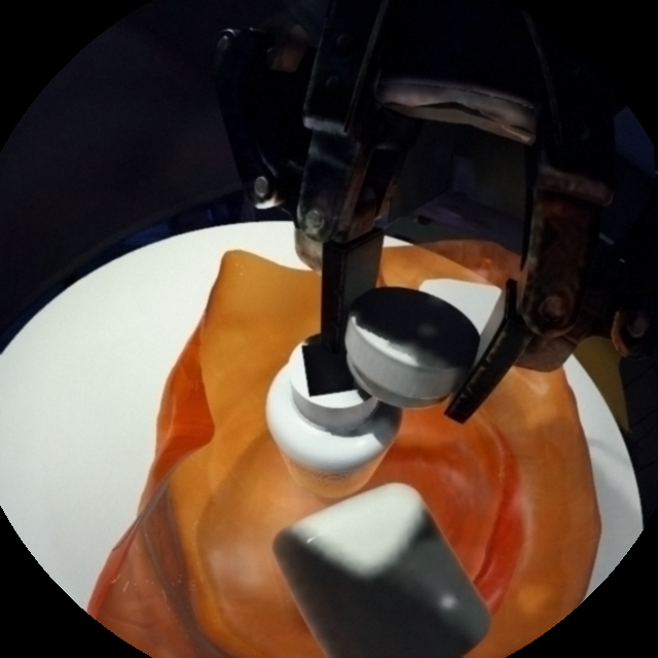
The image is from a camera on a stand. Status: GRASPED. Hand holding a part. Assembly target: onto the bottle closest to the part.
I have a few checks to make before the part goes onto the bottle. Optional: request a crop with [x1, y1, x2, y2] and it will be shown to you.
[200, 160, 580, 540]
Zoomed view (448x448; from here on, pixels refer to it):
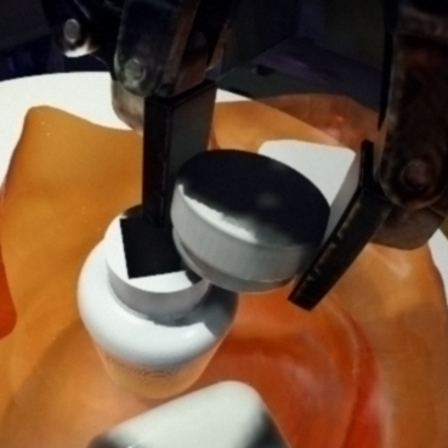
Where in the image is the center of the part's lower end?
(239, 239)
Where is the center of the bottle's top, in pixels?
(161, 241)
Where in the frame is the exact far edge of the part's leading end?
(240, 201)
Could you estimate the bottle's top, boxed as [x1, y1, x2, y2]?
[104, 202, 218, 292]
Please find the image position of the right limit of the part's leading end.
(300, 253)
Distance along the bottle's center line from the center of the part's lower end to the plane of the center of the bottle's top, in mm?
4 mm
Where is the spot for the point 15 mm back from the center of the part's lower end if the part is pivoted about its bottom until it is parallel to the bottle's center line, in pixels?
(252, 198)
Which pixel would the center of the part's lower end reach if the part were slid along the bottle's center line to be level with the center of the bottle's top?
(236, 248)
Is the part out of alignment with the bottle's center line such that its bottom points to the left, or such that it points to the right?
Left
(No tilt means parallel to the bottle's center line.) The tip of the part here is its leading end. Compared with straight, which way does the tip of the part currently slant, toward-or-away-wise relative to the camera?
Toward the camera
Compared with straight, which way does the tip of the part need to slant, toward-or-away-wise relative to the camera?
Away from the camera
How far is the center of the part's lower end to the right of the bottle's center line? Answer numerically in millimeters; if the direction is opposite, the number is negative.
+21
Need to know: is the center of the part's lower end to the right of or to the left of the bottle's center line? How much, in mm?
Right, 21 mm
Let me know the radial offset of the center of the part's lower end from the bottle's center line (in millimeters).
21 mm
